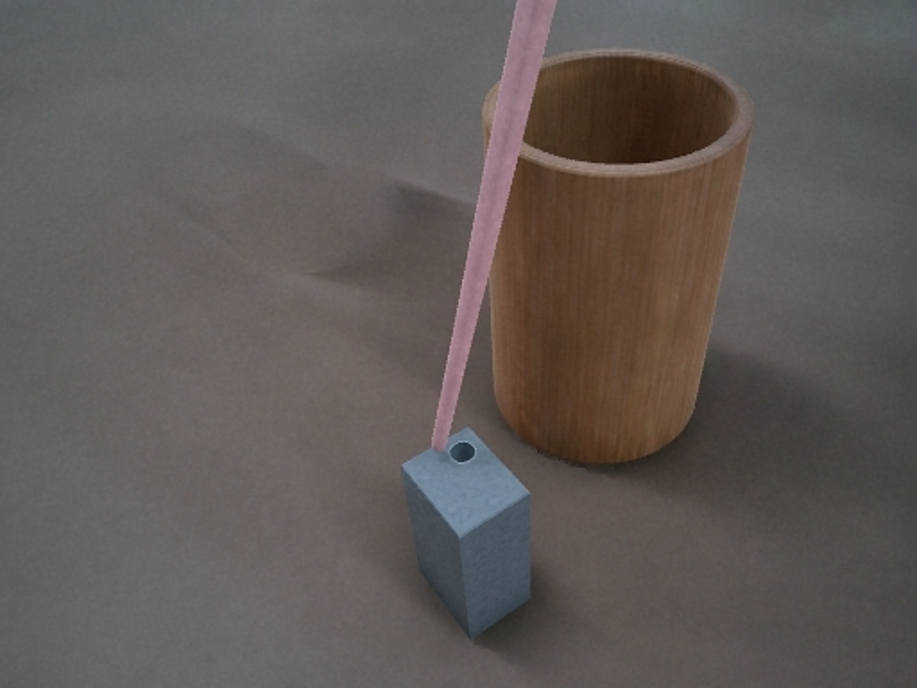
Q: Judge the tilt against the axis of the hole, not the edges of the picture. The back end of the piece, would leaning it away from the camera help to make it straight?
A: No
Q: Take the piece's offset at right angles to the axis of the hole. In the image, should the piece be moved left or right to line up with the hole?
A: Right
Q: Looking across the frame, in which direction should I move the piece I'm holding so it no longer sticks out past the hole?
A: To the right.
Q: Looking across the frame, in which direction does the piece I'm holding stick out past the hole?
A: To the left.
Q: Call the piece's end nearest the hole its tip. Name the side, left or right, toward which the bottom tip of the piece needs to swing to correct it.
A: right
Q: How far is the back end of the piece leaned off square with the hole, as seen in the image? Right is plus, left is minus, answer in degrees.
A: 15°
